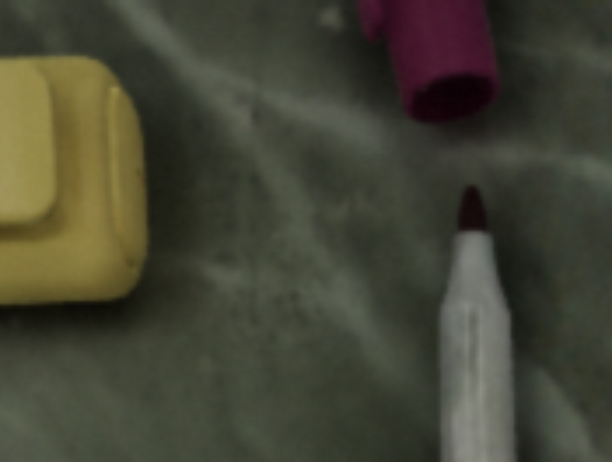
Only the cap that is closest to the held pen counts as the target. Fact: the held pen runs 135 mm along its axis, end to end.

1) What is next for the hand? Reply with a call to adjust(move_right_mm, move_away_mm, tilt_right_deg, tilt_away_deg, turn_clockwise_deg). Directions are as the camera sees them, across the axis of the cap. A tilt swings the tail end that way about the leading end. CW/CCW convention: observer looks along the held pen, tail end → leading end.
adjust(0.0, -1.9, 11, 3, 0)
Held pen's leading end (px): (471, 186)
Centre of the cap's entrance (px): (452, 99)
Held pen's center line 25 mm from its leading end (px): (477, 418)
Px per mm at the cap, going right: 9.3
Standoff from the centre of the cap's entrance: 8.4 mm
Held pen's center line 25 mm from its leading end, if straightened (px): (522, 414)
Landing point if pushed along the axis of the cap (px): (454, 107)
